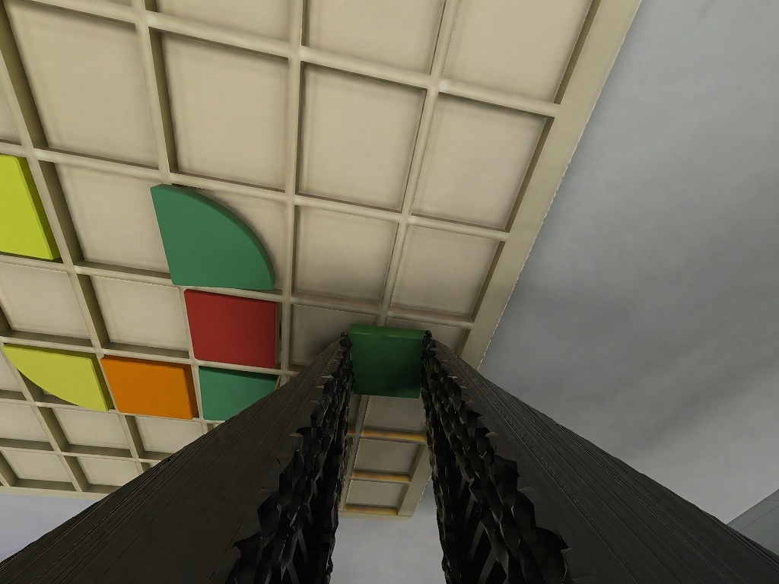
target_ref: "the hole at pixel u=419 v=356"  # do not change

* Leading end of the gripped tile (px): (386, 358)
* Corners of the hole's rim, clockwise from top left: (386, 316), (471, 329), (447, 390), (372, 381)
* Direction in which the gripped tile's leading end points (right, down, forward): [-0.02, -0.47, 0.88]
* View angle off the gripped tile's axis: 41°
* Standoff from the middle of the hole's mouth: 0.5 mm
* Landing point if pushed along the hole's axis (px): (386, 357)
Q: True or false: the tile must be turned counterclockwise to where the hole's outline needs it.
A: False
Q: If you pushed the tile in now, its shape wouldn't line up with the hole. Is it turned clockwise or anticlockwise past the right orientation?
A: It's turned anticlockwise past it.
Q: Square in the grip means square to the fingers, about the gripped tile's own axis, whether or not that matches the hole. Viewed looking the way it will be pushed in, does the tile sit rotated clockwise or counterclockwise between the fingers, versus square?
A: clockwise
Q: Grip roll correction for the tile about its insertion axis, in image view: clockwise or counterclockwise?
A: counterclockwise
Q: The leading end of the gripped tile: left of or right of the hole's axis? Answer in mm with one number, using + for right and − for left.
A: -11.2
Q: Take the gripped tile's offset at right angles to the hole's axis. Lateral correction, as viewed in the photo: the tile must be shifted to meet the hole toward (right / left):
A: Right
